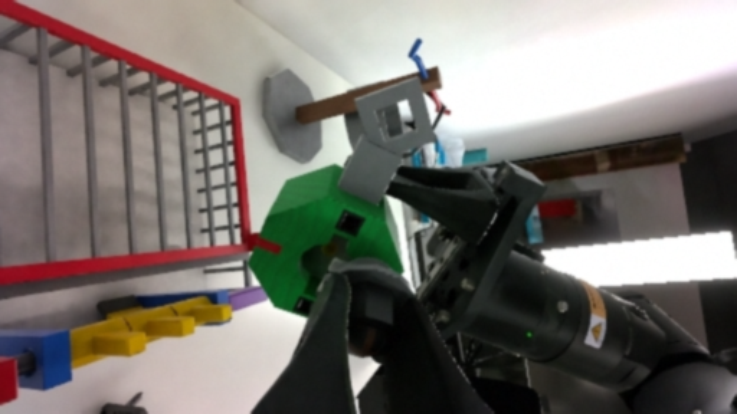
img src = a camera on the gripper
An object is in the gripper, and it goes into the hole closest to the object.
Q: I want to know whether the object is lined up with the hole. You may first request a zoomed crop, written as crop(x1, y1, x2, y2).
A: crop(230, 204, 440, 414)
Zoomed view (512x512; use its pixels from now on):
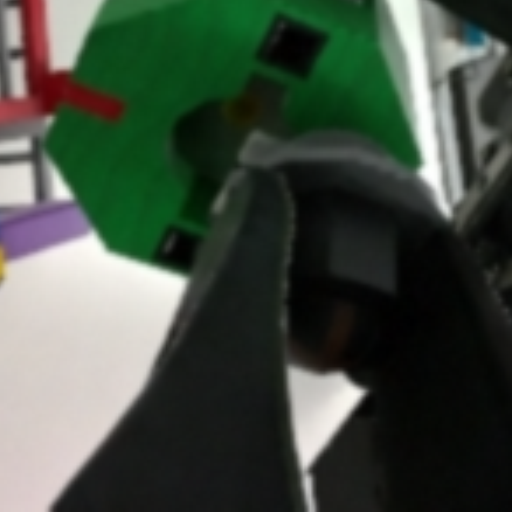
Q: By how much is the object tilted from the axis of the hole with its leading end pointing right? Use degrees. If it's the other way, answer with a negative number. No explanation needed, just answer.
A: 2
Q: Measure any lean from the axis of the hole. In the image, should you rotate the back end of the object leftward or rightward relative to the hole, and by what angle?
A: Rightward, 2°
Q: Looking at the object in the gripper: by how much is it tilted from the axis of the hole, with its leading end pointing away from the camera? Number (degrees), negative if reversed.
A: -10
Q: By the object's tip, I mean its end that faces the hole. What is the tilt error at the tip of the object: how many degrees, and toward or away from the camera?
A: 10° toward the camera
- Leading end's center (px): (335, 169)
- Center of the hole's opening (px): (235, 154)
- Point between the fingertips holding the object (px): (330, 242)
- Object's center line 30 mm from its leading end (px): (324, 316)
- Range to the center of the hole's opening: 16.0 cm
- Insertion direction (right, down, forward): [0.00, -0.46, 0.89]
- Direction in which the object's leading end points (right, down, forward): [0.05, -0.61, 0.79]
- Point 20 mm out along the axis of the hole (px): (222, 229)
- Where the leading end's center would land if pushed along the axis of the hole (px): (335, 156)
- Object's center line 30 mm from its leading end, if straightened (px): (335, 294)
